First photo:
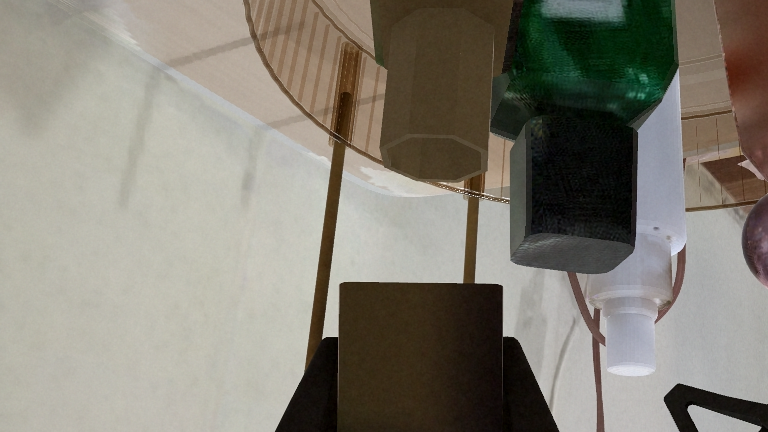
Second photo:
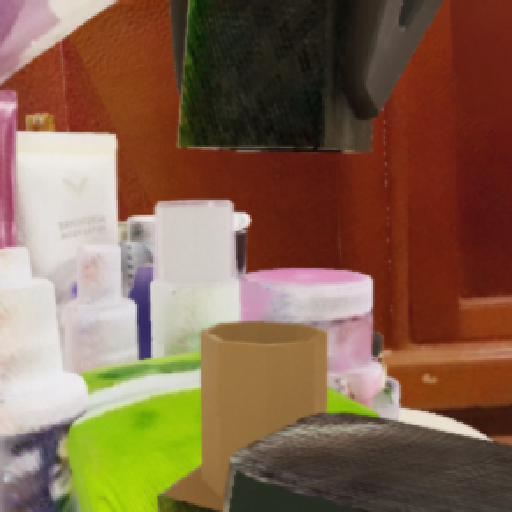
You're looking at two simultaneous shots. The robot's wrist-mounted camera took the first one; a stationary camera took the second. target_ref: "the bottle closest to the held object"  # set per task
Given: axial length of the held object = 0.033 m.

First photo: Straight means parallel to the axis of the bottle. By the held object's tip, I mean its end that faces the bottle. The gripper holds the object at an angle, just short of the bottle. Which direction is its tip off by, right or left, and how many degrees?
Left, 4 degrees
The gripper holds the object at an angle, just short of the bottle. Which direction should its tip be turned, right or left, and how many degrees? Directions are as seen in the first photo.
Right, 4 degrees
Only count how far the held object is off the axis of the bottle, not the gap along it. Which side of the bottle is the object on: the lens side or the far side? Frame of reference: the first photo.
the lens side
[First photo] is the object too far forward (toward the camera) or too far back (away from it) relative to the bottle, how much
too far forward, 7.3 mm
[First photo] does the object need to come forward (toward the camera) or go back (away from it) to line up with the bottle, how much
back, 7.3 mm
